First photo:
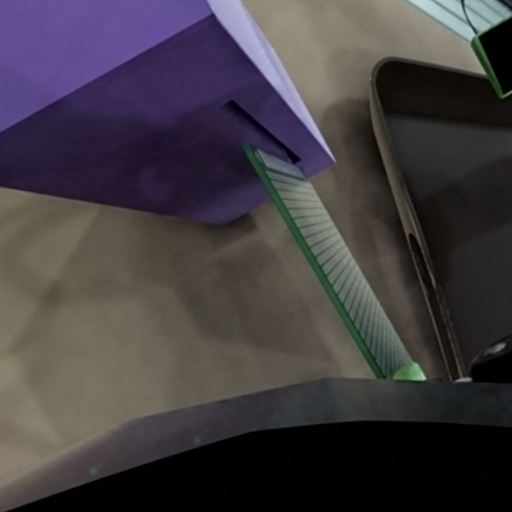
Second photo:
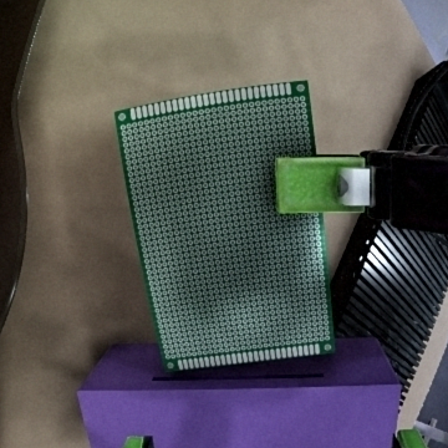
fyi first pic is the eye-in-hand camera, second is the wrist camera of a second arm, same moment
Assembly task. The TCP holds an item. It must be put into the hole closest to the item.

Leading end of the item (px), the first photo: [278, 159]
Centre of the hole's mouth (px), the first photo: [269, 139]
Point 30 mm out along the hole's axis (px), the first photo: [318, 226]
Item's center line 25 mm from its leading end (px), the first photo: [321, 234]
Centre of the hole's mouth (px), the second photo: [236, 377]
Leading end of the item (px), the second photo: [248, 362]
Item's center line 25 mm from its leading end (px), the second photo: [240, 311]
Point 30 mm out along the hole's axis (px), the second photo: [232, 317]
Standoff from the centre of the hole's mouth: 8.1 mm
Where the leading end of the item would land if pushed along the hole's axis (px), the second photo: [249, 377]
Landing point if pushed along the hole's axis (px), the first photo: [265, 135]

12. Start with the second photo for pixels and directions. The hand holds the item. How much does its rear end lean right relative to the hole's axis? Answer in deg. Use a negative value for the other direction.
-6

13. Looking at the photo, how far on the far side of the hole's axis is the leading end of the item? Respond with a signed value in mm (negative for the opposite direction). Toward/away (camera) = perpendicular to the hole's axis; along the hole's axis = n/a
-0.7

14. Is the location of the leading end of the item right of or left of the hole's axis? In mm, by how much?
6.1 mm right

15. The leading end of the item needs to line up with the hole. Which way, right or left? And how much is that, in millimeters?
6.1 mm left
